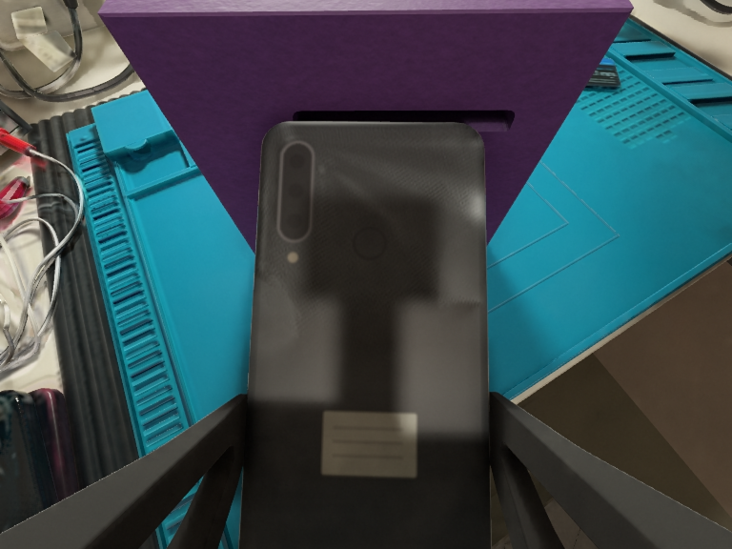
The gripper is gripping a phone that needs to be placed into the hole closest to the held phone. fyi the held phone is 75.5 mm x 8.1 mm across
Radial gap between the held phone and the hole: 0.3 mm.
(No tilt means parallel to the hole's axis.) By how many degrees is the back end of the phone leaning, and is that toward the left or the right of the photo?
2°, toward the left.
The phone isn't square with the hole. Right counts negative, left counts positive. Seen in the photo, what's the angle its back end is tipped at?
2°
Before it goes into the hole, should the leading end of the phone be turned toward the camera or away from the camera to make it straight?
away
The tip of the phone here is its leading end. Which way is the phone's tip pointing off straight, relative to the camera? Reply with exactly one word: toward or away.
toward
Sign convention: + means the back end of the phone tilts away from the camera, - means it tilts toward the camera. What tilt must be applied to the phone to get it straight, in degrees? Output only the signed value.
-20
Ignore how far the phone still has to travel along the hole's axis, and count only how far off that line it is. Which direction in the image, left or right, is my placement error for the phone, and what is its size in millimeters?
Left, 10.3 mm
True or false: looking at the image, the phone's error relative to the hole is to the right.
False
